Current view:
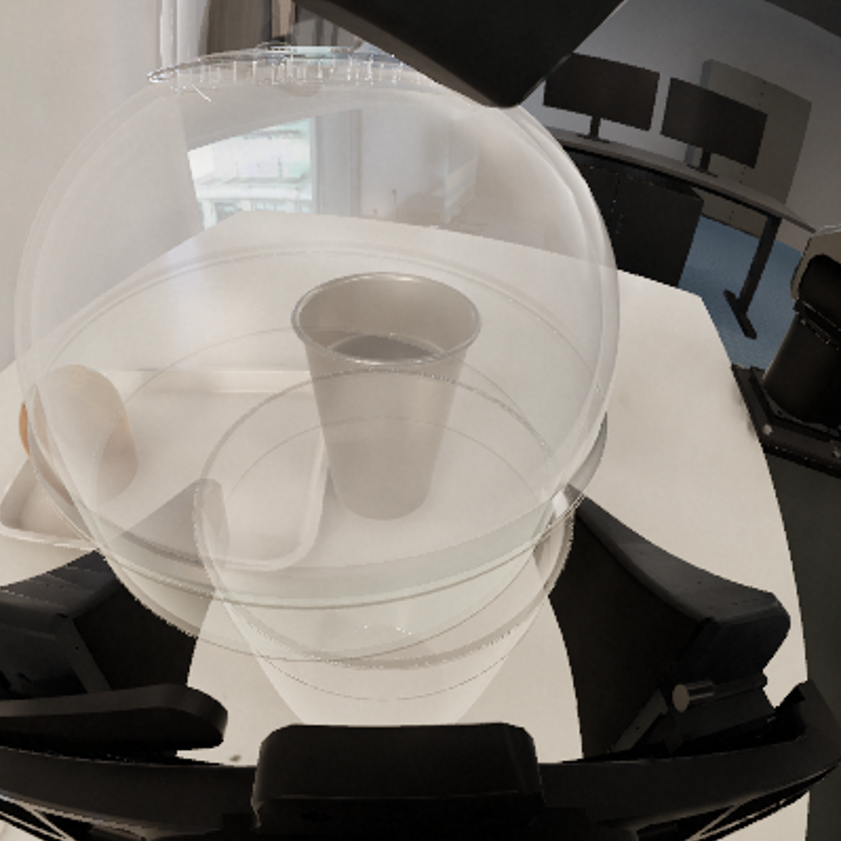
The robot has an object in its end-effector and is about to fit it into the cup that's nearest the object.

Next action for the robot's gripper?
Tilt the object's rear end 3.7 deg to the left and 2.8 deg nearer to the camera, pivoting on its leading end. Move the object 12.7 mm to the right and 9.5 mm further from the camera. Then guide it straight in.

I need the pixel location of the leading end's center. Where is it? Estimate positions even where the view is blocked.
x=317, y=437

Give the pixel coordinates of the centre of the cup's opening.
x=384, y=481

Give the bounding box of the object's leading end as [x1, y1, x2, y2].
[88, 327, 548, 662]

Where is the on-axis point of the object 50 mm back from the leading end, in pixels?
x=322, y=128

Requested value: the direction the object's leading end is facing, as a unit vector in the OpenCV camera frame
[-0.08, 0.73, 0.68]

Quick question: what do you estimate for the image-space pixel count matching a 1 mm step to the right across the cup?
4.5

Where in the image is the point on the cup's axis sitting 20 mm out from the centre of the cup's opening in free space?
x=386, y=413

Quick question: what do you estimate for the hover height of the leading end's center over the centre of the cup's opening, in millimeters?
23.1 mm

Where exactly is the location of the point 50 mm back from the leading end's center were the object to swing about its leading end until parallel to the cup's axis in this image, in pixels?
x=294, y=130

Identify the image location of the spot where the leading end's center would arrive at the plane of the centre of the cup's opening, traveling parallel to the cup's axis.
x=326, y=518

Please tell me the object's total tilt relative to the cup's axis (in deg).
4.7 deg
